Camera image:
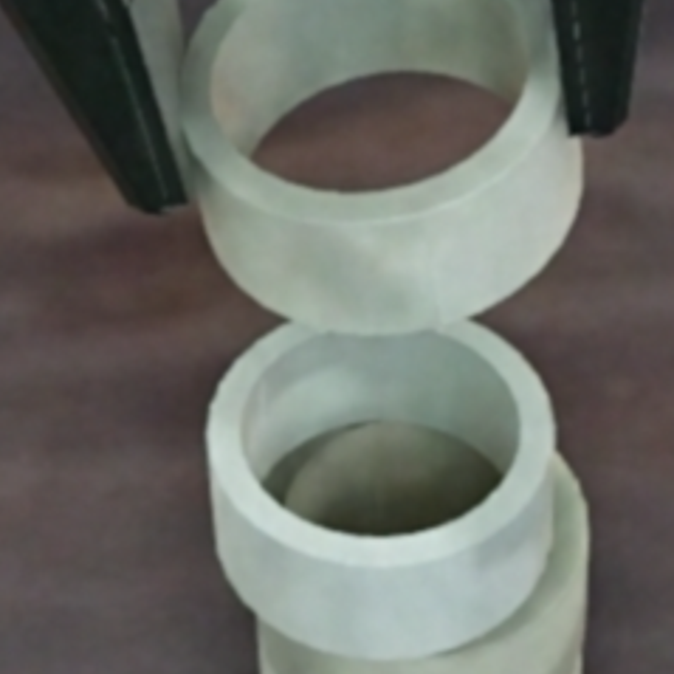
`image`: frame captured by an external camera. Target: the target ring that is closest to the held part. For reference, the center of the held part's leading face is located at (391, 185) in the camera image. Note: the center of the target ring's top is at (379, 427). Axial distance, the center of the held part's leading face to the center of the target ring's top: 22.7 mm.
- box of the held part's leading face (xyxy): [204, 45, 582, 337]
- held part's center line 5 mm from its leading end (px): (380, 127)
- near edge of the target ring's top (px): (383, 566)
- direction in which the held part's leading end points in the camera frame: [0.19, 0.66, 0.73]
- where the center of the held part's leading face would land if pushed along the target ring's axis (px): (399, 447)

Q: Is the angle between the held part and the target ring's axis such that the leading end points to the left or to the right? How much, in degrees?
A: 6° right

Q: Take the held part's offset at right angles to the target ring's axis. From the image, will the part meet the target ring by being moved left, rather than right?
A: Yes

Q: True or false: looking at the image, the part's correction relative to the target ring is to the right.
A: False

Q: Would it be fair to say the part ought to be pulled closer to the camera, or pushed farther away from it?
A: pushed

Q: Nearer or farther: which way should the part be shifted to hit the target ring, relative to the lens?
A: Farther

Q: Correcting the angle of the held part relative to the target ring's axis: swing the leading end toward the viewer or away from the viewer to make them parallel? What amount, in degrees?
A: 5° toward

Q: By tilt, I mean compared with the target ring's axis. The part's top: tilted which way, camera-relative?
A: Toward the camera.
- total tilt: 8°
